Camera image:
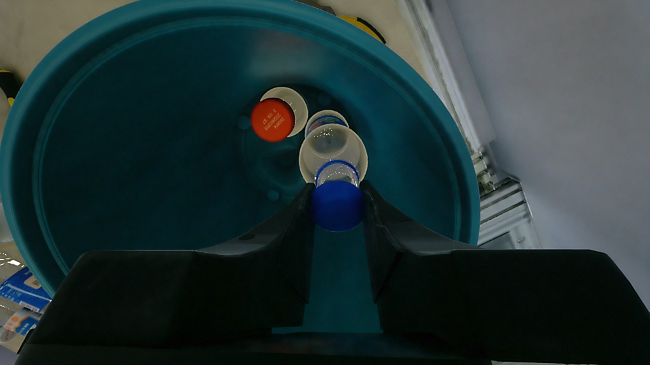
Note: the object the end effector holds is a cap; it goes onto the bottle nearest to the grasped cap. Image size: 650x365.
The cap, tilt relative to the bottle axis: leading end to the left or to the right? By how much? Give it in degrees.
6° right
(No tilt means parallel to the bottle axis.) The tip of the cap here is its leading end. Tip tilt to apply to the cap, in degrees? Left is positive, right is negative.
+6°
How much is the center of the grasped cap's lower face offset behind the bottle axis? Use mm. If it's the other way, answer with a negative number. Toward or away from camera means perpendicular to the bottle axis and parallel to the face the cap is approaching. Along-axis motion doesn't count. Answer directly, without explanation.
0.2
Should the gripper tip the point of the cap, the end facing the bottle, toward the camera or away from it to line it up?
Away from it
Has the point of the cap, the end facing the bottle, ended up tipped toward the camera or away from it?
Toward the camera
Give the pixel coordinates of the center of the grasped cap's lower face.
[337, 200]
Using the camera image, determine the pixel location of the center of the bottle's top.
[338, 189]
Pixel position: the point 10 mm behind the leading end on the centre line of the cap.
[337, 212]
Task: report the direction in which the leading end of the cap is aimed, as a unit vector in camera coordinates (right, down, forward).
[0.02, -0.63, 0.77]
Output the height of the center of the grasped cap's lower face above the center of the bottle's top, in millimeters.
14.7
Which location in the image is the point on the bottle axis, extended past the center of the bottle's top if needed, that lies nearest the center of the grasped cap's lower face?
[340, 199]
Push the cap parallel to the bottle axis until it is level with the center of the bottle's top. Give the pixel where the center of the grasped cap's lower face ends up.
[335, 190]
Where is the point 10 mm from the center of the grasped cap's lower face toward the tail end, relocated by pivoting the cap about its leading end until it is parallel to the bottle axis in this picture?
[338, 208]
